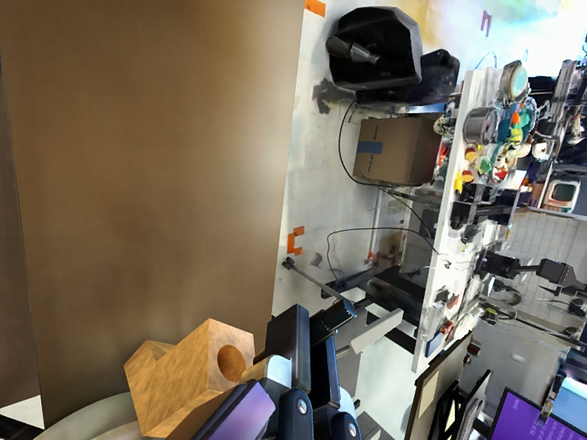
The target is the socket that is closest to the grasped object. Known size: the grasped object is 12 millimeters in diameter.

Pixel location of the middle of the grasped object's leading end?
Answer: (261, 366)
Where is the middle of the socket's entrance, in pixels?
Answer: (232, 362)
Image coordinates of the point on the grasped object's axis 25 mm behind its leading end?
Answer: (297, 342)
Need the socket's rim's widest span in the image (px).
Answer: 39
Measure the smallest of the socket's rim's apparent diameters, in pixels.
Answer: 27
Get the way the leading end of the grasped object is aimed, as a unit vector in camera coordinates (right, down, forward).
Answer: [-0.72, 0.62, 0.31]
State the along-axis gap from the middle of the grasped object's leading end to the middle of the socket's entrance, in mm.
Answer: 7.3
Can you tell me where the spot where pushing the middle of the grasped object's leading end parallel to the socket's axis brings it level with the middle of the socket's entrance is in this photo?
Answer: (251, 373)
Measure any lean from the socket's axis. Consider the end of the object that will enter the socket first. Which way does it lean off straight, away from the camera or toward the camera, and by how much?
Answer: Away from the camera, 1.5°
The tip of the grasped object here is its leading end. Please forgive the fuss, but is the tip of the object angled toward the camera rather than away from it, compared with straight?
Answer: No
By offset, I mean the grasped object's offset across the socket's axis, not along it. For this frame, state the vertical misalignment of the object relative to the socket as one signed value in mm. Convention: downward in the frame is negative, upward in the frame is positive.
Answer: -9.6 mm
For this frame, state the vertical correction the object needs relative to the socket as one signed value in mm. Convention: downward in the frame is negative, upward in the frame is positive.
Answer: +9.6 mm
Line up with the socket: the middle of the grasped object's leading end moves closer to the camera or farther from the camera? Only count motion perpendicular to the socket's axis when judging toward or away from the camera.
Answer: Closer
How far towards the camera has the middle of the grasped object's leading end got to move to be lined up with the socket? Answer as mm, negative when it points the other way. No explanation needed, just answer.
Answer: 8.4
